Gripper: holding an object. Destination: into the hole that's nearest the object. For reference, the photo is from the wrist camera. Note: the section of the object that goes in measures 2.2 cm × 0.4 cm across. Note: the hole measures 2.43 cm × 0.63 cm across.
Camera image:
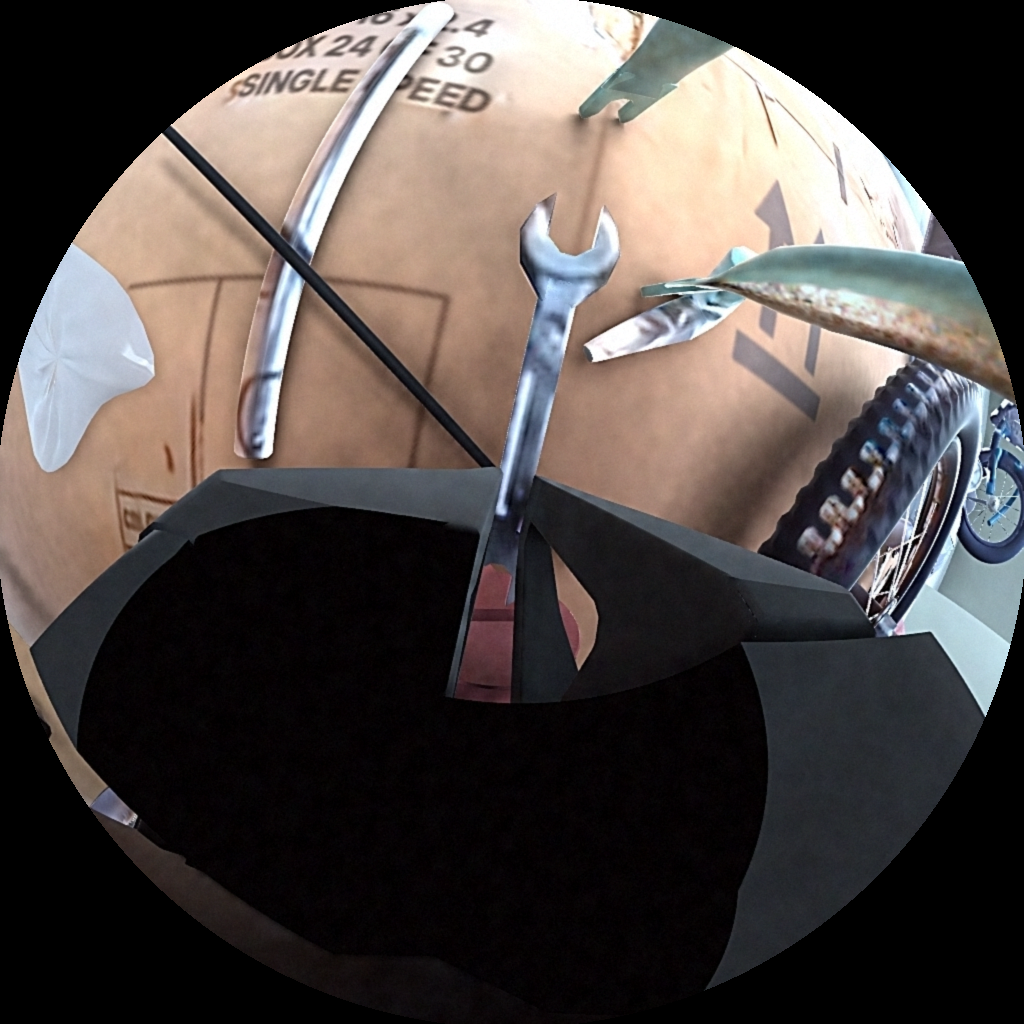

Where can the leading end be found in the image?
(488, 601)

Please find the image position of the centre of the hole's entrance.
(486, 615)

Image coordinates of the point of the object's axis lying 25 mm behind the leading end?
(504, 530)

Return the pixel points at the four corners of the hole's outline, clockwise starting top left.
(445, 607), (521, 609), (527, 621), (447, 620)

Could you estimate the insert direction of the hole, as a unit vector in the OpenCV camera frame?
[-0.19, 0.93, 0.32]

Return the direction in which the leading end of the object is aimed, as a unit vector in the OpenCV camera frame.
[-0.21, 0.89, 0.41]

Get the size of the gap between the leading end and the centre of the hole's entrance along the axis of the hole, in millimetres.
2.9

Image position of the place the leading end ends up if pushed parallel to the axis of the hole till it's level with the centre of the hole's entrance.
(486, 608)

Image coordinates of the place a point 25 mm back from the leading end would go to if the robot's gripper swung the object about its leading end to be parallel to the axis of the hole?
(502, 526)

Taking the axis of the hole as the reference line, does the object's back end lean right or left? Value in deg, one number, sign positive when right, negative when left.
1.3

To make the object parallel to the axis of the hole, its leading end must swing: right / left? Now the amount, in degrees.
1.3 degrees right

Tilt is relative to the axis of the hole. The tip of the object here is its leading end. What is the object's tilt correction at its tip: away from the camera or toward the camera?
The tip needs 5.5° toward the camera.

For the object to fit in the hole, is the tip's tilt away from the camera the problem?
Yes

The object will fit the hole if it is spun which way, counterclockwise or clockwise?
counterclockwise

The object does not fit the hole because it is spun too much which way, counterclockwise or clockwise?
clockwise

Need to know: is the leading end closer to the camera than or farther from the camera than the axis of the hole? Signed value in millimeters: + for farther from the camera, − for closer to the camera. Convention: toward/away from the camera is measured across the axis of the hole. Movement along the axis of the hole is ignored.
3.4
